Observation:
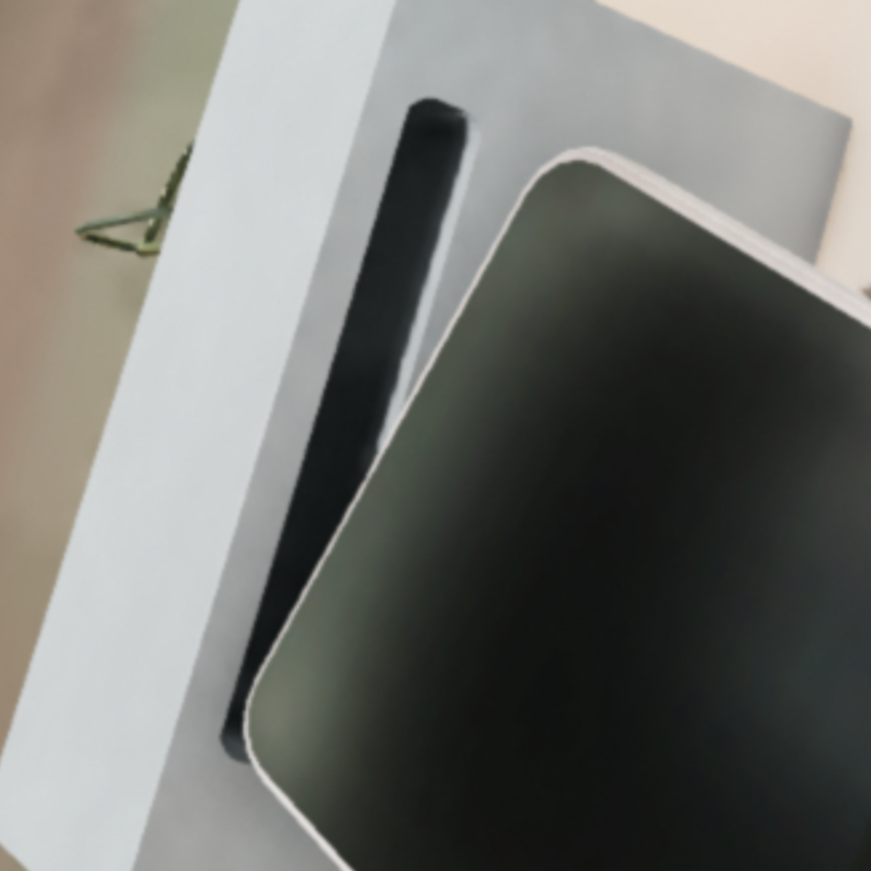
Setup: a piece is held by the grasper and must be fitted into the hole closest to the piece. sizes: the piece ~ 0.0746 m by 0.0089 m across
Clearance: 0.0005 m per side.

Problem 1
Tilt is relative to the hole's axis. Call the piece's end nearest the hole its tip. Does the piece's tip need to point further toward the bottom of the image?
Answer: Yes
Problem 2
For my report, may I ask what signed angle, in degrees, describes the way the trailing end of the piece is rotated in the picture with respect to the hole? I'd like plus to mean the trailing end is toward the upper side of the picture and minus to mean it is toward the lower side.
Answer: -19°
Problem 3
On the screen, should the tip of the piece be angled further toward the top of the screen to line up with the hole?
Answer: No
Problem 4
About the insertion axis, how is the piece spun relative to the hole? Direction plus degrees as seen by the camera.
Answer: CW 2°
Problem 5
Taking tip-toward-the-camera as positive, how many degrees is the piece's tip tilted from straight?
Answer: 17 degrees
